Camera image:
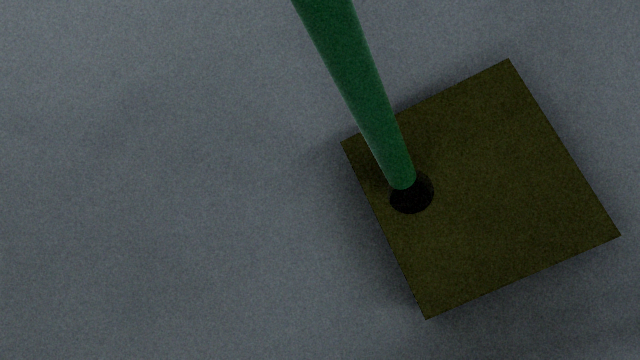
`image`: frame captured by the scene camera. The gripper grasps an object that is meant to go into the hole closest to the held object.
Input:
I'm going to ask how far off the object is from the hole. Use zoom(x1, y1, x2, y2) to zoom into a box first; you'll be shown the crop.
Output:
zoom(320, 120, 450, 250)
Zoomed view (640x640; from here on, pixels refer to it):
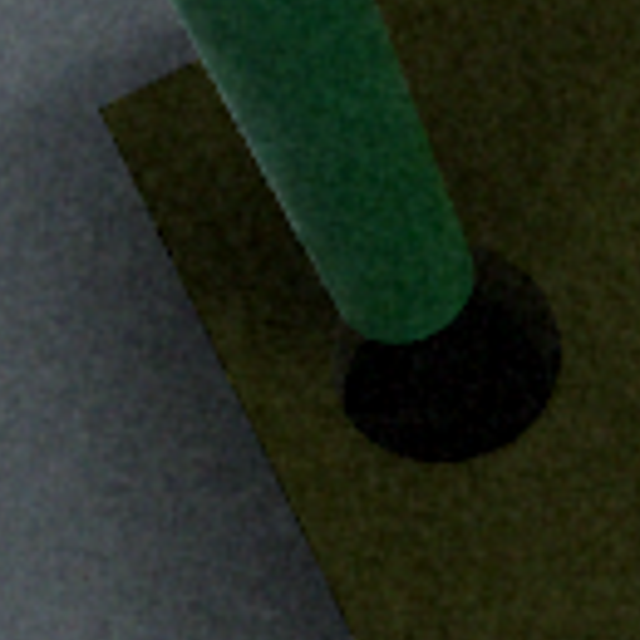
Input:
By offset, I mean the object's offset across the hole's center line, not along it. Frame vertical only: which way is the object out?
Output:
Toward the top
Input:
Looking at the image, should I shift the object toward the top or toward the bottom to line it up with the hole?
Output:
Shift it toward the bottom of the image.
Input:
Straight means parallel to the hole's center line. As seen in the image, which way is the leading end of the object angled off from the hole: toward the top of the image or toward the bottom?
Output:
bottom
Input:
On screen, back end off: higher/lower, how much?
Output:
Higher, 13.3°
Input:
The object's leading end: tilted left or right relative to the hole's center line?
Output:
Right
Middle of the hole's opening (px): (443, 353)
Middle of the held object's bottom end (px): (403, 280)
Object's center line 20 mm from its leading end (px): (333, 114)
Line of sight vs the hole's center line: 8.5°
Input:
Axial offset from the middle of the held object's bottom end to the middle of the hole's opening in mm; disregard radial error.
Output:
Hard to tell when looking along the axis: about 3 to 16 mm. A look from the side would settle it.
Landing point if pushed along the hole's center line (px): (405, 295)
